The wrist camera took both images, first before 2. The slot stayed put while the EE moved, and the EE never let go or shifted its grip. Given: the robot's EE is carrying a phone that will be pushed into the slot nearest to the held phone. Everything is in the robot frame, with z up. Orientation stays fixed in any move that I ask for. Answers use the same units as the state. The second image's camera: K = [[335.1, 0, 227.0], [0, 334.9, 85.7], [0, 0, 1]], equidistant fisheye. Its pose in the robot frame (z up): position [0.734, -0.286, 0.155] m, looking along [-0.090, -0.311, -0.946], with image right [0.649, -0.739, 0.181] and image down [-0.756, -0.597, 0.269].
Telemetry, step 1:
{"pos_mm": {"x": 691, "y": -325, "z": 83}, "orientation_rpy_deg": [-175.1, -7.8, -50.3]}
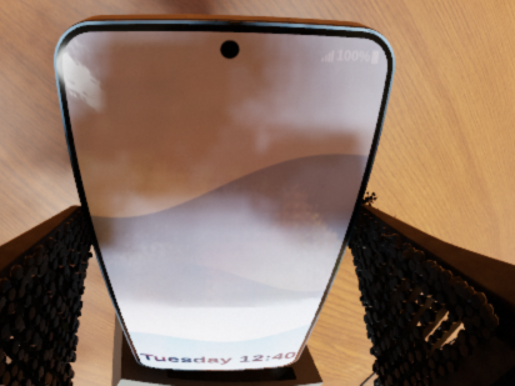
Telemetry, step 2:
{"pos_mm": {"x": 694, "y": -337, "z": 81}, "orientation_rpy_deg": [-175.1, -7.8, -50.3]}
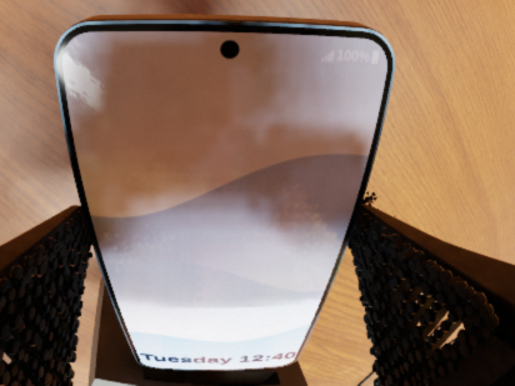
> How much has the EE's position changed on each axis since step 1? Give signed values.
{"x": 3, "y": -12, "z": -2}
